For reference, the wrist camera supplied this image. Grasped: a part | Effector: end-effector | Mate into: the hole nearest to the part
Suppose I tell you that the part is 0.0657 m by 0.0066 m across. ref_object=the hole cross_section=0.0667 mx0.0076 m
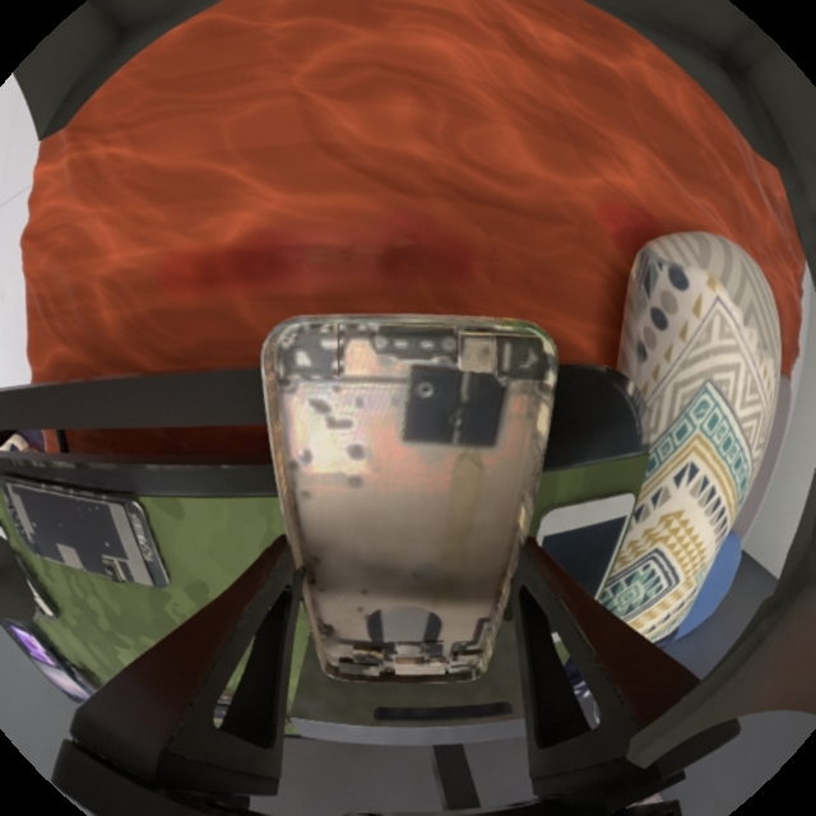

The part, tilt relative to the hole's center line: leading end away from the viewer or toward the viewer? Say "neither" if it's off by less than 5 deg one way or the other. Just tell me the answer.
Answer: neither

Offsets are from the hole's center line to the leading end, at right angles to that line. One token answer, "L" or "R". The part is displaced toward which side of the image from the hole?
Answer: L

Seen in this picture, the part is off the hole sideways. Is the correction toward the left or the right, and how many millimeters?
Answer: Toward the right, 19.3 mm

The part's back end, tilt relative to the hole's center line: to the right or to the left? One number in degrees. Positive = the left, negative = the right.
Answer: -1

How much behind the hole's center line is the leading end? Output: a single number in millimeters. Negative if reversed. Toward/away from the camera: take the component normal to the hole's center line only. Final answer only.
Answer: 1.6

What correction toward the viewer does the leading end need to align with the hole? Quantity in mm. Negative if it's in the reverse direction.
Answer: 1.6
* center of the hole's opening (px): [444, 713]
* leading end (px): [404, 678]
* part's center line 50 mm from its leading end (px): [405, 609]
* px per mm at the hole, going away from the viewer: 1.7
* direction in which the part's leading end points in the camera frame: [-0.02, 0.94, 0.33]
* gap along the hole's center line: 32.9 mm
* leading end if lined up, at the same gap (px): [450, 684]
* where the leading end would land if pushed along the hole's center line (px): [403, 707]
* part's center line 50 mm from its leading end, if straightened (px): [404, 607]
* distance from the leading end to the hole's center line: 19.3 mm
